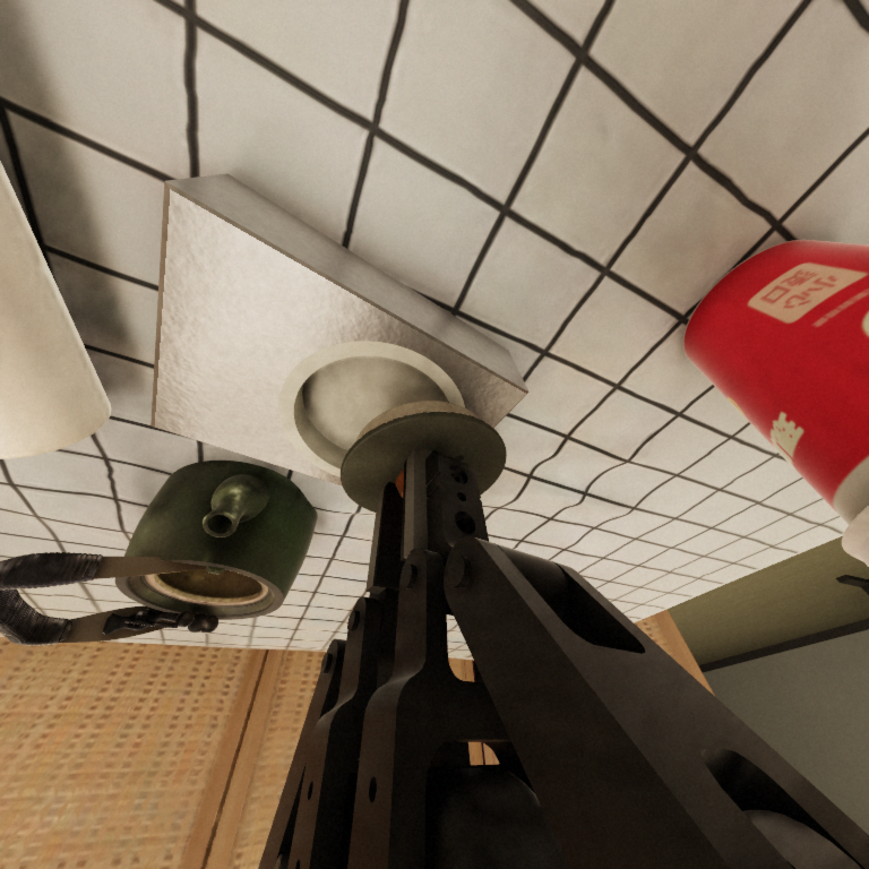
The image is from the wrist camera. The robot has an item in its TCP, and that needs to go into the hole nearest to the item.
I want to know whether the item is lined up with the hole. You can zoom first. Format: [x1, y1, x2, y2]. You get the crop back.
[230, 240, 600, 610]
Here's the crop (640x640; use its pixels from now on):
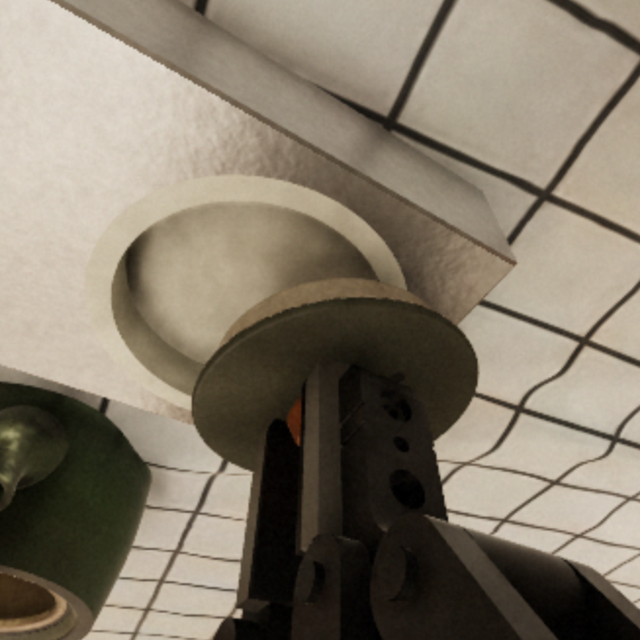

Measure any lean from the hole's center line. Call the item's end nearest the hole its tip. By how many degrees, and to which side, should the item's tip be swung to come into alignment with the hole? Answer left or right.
7 degrees, right

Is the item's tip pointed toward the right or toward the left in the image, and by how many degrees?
Toward the left, 7°

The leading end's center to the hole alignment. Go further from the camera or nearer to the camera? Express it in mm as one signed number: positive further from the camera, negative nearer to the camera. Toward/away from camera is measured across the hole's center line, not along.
-3.5

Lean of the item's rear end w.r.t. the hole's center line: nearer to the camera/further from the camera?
further

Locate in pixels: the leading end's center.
(332, 362)

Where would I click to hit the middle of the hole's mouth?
(252, 322)

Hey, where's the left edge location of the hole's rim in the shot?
(113, 315)

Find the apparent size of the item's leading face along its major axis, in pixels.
232 px

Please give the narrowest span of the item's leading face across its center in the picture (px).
149 px

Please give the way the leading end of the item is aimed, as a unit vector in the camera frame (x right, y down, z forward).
[-0.17, -0.72, 0.67]

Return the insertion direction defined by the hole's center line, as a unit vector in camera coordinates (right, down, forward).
[-0.05, -0.67, 0.74]

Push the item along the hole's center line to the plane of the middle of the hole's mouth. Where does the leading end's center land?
(331, 337)
